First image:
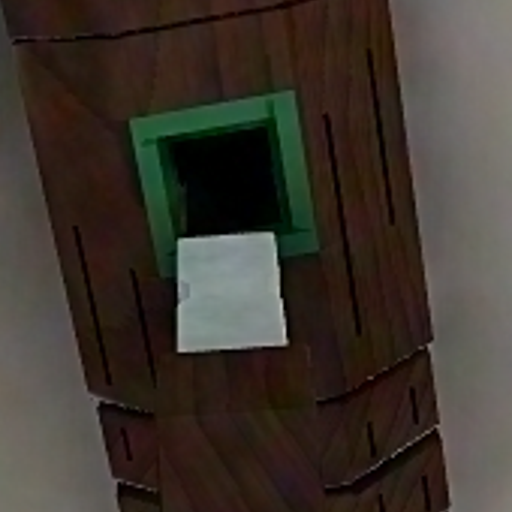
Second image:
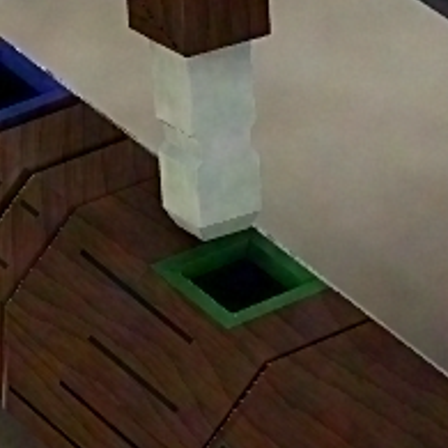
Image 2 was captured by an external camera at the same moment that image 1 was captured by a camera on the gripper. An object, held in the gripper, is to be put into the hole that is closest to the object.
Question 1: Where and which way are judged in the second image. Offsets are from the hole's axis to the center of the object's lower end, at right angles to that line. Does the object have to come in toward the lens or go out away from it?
in
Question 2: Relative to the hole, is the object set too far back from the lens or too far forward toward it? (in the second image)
Too far back from the lens, 8 mm.
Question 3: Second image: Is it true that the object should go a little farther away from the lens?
No
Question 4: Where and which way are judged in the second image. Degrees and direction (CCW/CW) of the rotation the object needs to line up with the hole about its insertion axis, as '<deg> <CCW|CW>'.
6 CCW
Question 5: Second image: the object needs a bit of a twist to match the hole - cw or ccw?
ccw
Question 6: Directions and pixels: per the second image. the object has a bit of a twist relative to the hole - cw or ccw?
cw
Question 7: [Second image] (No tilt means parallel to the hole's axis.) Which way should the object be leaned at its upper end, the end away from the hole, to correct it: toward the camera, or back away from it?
Toward the camera
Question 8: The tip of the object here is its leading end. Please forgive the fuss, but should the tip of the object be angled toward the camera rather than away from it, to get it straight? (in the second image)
No
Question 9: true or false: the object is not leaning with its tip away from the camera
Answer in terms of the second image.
true
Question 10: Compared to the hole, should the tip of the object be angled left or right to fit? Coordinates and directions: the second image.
Left.
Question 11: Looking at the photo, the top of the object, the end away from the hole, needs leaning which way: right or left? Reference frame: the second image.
right
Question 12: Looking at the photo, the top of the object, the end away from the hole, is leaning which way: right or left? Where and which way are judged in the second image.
left
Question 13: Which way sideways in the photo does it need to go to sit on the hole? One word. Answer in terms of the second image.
right
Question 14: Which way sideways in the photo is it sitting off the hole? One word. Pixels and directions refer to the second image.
left
